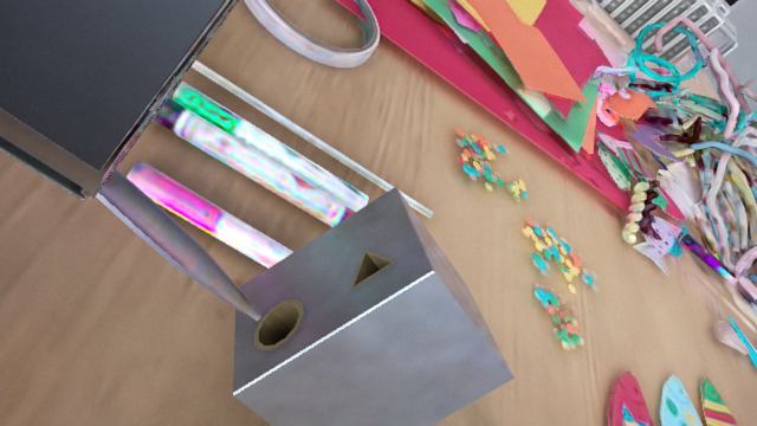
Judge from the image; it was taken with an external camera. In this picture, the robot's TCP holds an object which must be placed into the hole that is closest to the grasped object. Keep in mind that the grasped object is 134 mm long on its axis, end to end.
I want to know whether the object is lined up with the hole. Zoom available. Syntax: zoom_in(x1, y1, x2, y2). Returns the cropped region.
zoom_in(120, 226, 320, 426)
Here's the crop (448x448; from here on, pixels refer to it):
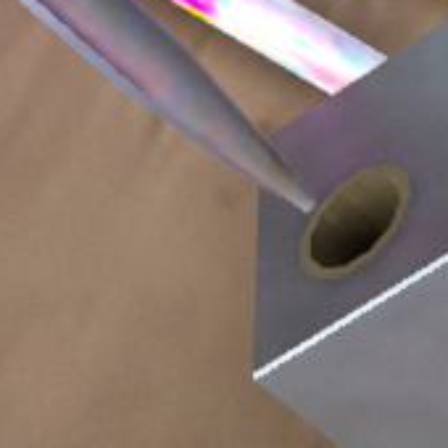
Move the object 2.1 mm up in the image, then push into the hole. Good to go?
Yes. It's already straight, so go ahead.
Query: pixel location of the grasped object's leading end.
(308, 205)
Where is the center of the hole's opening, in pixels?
(354, 220)
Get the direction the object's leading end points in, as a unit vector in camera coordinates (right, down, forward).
[0.53, 0.67, 0.52]
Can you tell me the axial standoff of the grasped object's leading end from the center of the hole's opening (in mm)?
6.3 mm
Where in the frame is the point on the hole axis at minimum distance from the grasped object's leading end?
(317, 184)
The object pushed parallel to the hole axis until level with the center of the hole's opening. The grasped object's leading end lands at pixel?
(346, 240)
